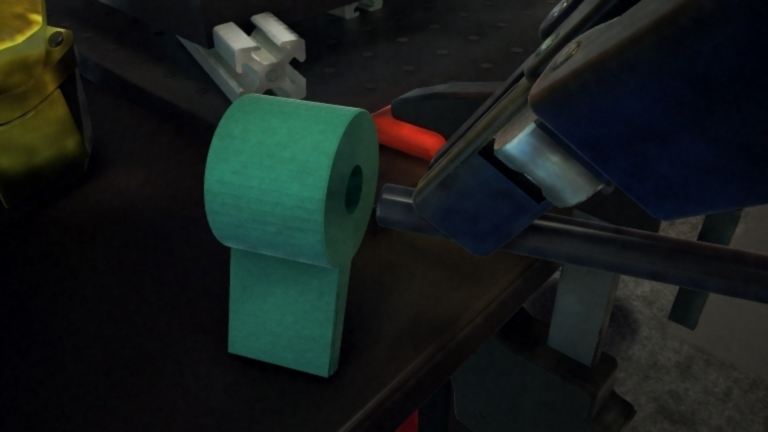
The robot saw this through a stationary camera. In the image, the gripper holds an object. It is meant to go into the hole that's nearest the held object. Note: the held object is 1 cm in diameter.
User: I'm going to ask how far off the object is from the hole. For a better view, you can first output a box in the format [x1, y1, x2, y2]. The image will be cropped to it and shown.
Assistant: [320, 150, 430, 260]
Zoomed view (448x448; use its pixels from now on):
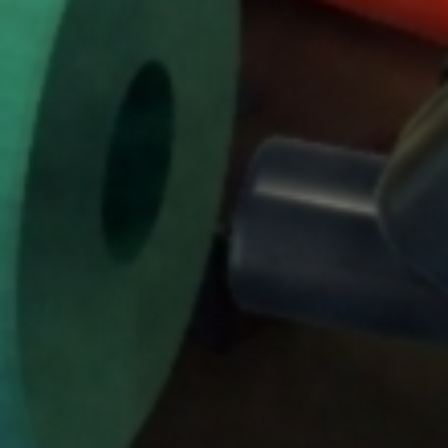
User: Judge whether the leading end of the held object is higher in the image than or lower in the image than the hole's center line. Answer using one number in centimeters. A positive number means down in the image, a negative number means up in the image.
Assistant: 0.21
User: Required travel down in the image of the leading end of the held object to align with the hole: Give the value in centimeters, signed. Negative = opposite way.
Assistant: -0.21
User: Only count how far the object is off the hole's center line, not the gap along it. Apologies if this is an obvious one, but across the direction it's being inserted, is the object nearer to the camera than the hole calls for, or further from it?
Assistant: nearer
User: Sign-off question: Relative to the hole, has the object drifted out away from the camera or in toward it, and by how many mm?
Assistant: In toward the camera, 1.3 mm
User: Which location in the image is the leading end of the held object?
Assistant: (253, 221)
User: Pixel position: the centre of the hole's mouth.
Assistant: (139, 163)
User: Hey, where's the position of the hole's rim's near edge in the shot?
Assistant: (106, 156)
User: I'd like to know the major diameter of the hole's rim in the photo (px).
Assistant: 210 px
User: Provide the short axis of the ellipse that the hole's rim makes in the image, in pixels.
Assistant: 63 px
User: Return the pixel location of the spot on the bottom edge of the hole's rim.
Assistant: (121, 267)
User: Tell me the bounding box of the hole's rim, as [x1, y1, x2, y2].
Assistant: [102, 58, 174, 266]
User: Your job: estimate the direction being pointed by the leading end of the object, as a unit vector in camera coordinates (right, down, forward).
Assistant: [-0.95, -0.19, 0.23]
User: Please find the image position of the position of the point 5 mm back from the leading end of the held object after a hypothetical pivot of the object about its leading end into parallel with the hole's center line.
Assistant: (338, 236)
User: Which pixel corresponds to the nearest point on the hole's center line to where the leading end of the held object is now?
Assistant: (266, 185)
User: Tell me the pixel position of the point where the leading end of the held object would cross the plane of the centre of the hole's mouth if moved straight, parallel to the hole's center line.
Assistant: (126, 198)
